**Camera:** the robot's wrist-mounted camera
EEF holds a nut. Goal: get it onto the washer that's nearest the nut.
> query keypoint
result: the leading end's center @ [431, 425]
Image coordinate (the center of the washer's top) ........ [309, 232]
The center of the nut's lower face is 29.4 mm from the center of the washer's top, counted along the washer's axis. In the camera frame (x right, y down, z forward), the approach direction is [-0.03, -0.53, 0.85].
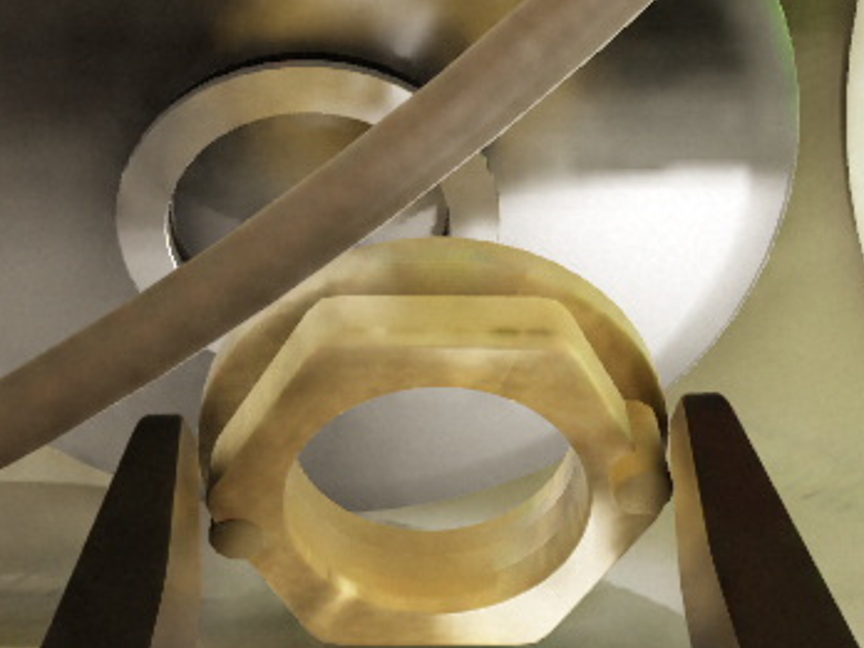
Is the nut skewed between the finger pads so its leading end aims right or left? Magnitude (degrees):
1° left
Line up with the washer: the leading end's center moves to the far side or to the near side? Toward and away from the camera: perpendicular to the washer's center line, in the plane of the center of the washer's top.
Near side
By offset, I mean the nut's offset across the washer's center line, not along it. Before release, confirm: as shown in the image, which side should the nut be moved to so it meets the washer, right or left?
Left
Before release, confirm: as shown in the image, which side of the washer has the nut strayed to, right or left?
Right
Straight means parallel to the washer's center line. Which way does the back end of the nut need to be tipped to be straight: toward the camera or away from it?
The back end needs to be tipped away from the camera.
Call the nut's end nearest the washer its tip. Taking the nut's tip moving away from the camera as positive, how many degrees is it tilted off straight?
3°
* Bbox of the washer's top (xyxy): [114, 67, 500, 374]
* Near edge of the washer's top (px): [302, 65]
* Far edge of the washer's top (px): [315, 375]
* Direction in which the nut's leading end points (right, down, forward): [-0.02, -0.48, 0.88]
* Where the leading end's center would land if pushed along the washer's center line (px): [418, 242]
